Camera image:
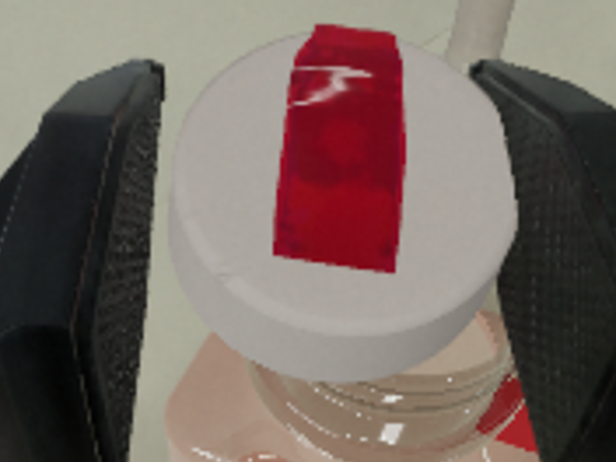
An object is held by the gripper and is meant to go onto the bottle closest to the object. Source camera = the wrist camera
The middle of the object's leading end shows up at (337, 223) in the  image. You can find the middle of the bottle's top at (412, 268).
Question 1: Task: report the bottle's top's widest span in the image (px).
277 px
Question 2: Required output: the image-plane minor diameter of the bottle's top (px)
203 px
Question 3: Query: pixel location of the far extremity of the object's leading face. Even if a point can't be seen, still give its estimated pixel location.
(372, 91)
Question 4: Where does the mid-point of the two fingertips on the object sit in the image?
(338, 74)
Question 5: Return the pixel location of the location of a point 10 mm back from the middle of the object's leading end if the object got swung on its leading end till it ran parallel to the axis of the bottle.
(348, 162)
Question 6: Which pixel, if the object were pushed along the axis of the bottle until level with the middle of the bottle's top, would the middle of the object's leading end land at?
(329, 264)
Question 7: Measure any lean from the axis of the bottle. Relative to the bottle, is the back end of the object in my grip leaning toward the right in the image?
Yes
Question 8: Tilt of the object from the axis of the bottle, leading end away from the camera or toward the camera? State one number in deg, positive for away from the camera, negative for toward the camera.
17
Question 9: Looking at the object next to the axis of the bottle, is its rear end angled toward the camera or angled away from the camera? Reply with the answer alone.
toward
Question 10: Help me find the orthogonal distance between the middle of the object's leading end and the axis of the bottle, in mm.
10.5 mm
